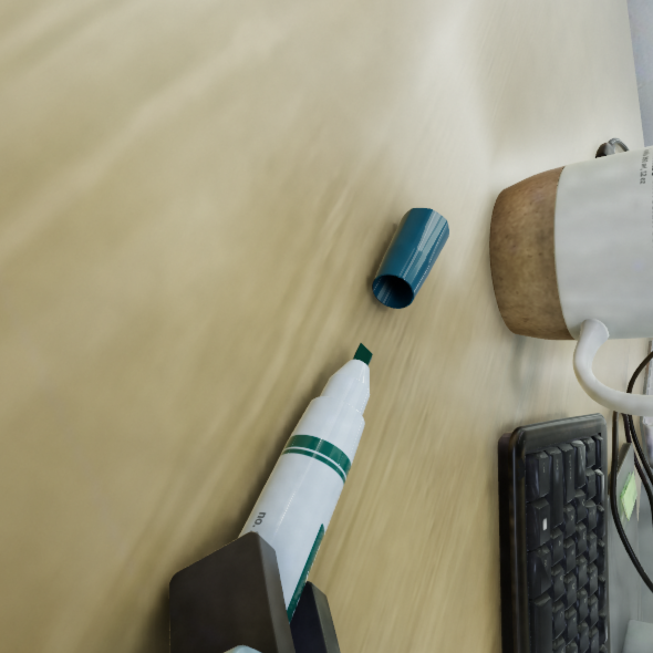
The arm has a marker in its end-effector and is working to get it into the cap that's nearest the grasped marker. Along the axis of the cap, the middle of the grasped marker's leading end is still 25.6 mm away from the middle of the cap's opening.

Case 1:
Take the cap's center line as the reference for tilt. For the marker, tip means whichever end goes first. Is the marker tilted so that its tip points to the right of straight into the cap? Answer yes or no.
no
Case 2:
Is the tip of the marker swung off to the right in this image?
No.
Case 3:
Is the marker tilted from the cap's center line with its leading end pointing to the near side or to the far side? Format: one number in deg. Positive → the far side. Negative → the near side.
-2
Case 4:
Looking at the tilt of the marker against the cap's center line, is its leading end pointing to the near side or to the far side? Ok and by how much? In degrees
2° to the near side
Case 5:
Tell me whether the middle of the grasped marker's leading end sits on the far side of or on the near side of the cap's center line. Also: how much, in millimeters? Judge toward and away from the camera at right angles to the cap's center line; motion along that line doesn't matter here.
0.6 mm to the near side
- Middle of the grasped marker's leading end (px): (364, 346)
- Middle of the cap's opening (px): (392, 291)
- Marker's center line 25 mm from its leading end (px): (333, 415)
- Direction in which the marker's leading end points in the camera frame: [0.35, -0.76, 0.55]
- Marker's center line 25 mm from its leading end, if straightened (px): (331, 411)
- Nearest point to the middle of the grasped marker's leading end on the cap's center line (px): (364, 347)
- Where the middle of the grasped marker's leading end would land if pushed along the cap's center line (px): (392, 290)
